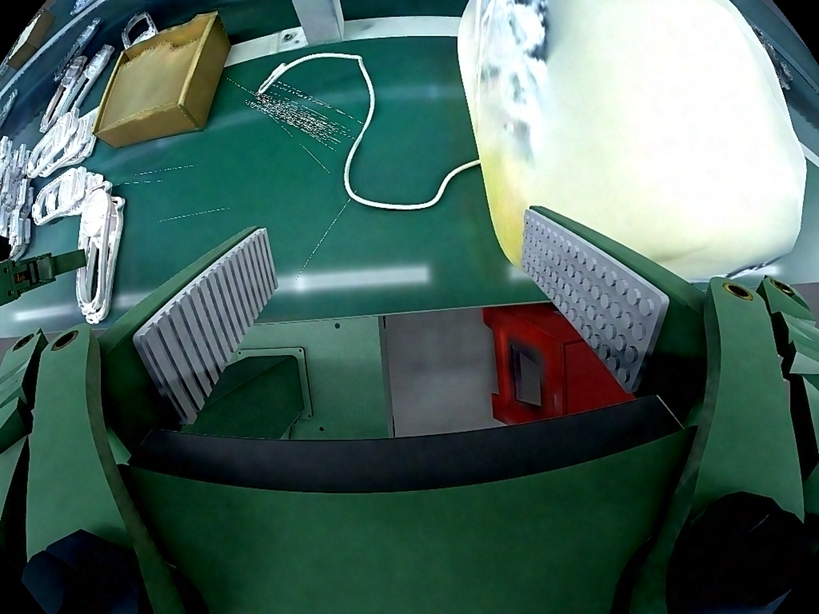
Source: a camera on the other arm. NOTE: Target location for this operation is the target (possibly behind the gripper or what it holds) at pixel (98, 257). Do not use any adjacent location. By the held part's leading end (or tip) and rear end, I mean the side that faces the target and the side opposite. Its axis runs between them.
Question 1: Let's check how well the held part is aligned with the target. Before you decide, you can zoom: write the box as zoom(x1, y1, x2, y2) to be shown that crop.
zoom(0, 110, 270, 380)
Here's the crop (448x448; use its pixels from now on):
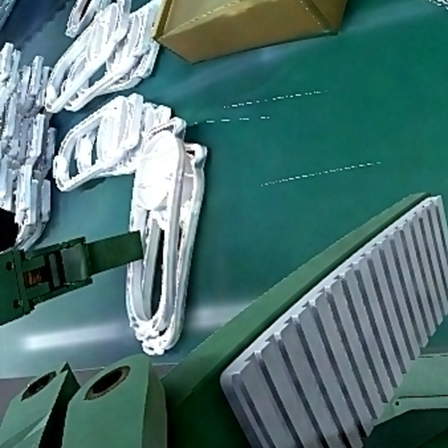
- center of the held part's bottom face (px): (160, 230)
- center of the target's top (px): (162, 245)
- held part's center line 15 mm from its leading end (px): (147, 228)
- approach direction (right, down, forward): [-0.02, -0.05, 1.00]
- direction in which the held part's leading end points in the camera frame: [-0.02, 0.01, 1.00]
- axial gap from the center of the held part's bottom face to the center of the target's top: 5.4 mm
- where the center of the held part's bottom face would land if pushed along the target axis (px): (164, 231)
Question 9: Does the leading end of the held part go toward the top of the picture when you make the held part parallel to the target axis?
yes
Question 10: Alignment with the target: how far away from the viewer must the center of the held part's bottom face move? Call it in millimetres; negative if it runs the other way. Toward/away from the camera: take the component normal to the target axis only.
+0.8
